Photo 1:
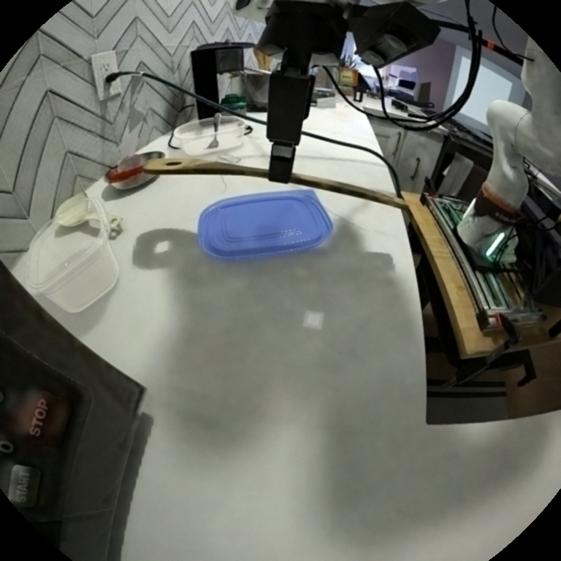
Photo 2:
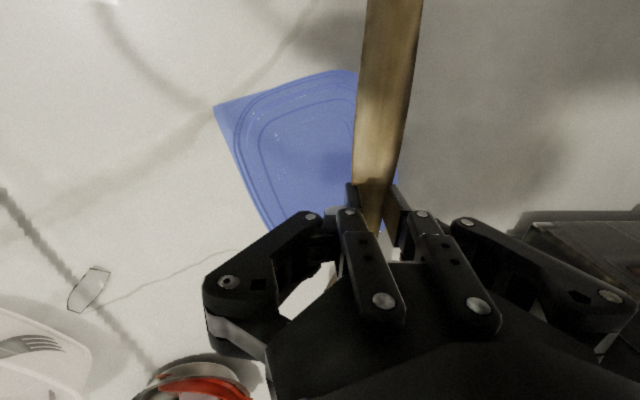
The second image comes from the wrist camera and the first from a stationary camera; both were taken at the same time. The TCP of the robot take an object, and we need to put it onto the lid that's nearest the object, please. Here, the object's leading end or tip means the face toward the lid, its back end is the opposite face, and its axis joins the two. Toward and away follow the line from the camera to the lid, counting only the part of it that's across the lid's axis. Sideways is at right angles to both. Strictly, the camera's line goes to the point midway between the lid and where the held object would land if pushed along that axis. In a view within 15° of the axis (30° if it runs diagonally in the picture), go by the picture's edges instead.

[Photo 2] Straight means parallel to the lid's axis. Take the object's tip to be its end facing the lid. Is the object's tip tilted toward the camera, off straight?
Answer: No.
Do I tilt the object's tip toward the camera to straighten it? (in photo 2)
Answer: Yes.
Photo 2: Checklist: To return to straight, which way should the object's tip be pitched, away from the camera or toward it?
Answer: The tip should be pitched 12° toward the camera.
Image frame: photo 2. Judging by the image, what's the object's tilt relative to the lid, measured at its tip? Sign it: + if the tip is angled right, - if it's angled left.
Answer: 8°
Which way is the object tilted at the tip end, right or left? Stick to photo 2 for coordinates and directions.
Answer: Right
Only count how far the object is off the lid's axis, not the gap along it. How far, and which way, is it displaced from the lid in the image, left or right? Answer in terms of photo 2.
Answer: 15.6 mm right
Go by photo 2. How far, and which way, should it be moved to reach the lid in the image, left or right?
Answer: 15.6 mm left
